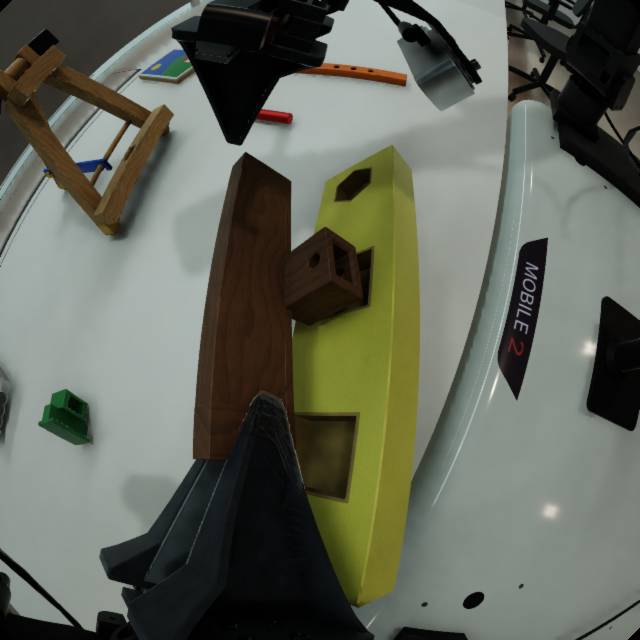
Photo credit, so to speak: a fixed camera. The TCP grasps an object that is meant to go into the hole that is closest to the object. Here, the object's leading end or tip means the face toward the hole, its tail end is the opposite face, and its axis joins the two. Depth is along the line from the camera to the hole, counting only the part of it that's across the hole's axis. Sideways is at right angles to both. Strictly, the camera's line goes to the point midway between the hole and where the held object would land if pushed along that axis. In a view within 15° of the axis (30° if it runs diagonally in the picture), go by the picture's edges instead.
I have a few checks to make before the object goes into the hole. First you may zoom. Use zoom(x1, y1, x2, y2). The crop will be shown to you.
zoom(200, 180, 430, 410)
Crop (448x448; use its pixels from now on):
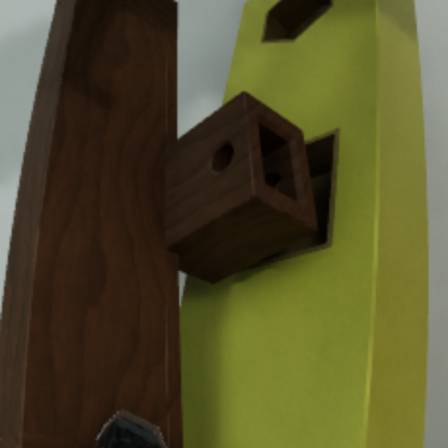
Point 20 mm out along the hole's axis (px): (216, 162)

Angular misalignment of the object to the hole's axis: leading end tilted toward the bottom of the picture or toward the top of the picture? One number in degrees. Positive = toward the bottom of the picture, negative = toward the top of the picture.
-7

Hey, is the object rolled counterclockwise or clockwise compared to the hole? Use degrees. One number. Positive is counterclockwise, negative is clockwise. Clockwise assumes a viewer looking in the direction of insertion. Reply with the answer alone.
+9
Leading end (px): (258, 208)
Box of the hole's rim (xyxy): [211, 133, 334, 275]
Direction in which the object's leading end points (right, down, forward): [0.70, 0.29, 0.65]

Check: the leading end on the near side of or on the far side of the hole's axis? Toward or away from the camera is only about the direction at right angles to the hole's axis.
Near side
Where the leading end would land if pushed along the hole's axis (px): (273, 219)
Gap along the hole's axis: 5.8 mm
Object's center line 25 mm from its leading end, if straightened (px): (182, 151)

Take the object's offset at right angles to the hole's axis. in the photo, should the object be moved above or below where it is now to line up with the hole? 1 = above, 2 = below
1
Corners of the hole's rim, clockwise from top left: (229, 175), (334, 133), (326, 243), (211, 275)
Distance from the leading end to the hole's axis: 4.7 mm
